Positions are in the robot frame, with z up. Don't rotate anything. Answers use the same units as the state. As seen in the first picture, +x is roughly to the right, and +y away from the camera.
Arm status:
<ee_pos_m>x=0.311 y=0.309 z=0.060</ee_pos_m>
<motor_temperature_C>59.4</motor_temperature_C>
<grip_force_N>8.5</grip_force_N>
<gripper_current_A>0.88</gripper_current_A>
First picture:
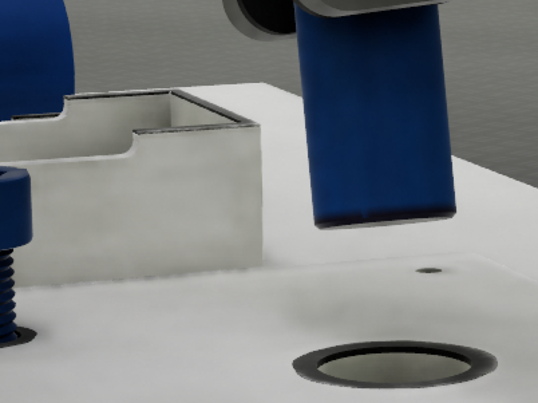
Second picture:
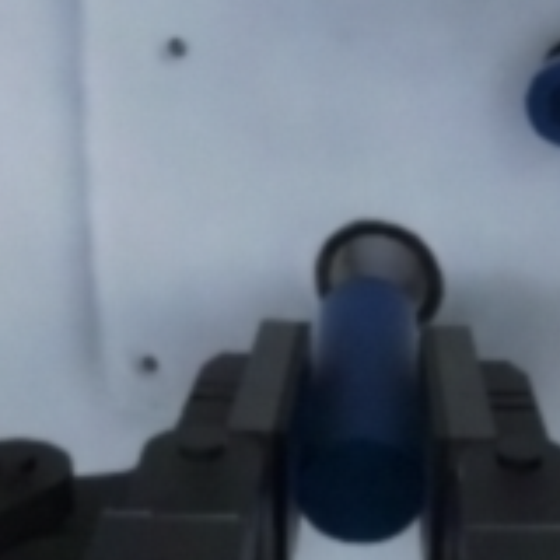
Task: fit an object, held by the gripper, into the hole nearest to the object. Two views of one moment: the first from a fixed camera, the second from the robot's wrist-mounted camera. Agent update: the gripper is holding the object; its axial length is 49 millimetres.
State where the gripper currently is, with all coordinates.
x=0.311 y=0.309 z=0.060

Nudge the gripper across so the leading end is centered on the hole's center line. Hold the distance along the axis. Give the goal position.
x=0.312 y=0.307 z=0.060
